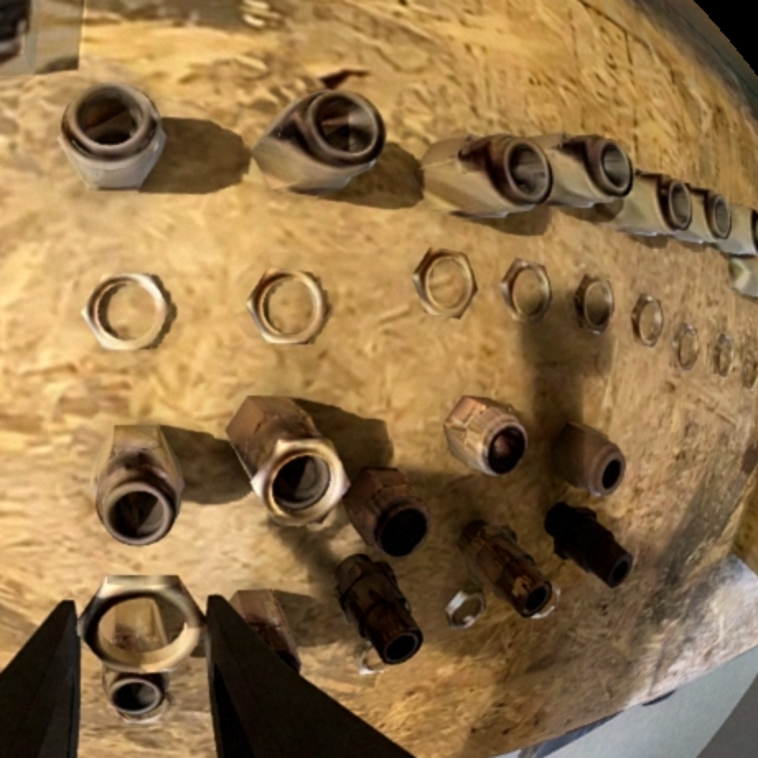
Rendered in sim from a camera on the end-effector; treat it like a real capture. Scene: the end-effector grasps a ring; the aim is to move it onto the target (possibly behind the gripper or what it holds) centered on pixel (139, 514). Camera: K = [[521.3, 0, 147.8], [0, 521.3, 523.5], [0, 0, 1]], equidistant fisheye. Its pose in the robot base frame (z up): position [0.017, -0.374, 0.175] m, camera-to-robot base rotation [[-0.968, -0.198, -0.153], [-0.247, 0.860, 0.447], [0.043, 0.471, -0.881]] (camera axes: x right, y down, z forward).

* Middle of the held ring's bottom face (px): (142, 621)
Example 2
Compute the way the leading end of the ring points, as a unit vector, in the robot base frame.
[-0.01, -0.03, -1.00]
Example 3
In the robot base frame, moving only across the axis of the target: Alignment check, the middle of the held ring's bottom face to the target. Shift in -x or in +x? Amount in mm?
0.9 mm +x
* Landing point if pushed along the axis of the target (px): (137, 531)
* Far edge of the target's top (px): (140, 546)
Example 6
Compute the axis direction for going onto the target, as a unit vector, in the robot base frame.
[0.00, 0.00, -1.00]
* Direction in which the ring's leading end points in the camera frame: [-0.03, -0.50, 0.87]
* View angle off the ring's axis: 41 degrees
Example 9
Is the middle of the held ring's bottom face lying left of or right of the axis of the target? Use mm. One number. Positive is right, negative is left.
-0.7
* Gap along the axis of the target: 41.1 mm
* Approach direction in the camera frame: [-0.04, -0.47, 0.88]
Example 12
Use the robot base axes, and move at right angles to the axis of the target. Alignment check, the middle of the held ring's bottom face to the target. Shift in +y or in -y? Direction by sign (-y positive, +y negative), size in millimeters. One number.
5.5
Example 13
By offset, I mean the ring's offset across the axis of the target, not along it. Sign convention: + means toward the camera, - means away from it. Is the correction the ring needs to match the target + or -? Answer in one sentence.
The correction is +.
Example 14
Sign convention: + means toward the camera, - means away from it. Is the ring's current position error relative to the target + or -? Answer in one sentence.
The error is -.
